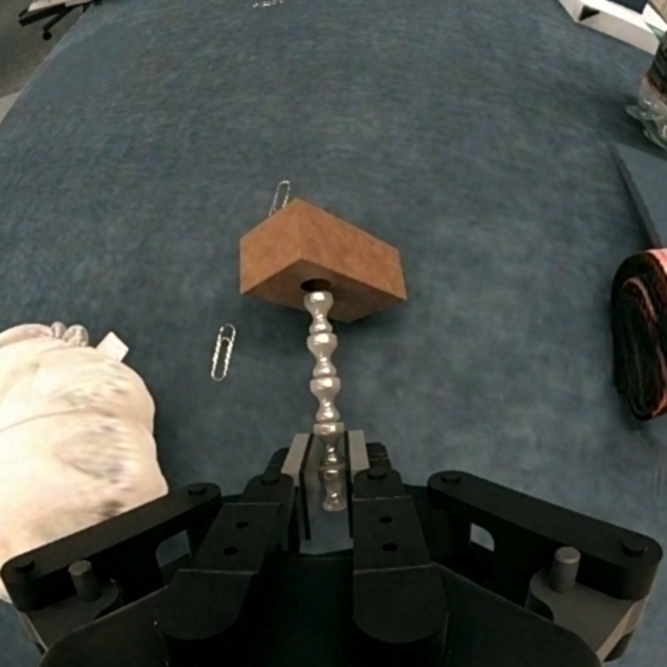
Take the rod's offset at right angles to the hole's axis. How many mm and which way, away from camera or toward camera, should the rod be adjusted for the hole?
3.9 mm toward the camera.

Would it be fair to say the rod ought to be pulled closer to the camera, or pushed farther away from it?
pulled

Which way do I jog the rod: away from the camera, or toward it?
toward

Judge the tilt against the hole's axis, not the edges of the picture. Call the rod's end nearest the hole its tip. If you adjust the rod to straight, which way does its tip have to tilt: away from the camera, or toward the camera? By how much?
Away from the camera, 5.4 degrees

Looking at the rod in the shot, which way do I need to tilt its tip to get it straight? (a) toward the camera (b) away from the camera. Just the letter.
b

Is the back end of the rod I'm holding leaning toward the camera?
No.
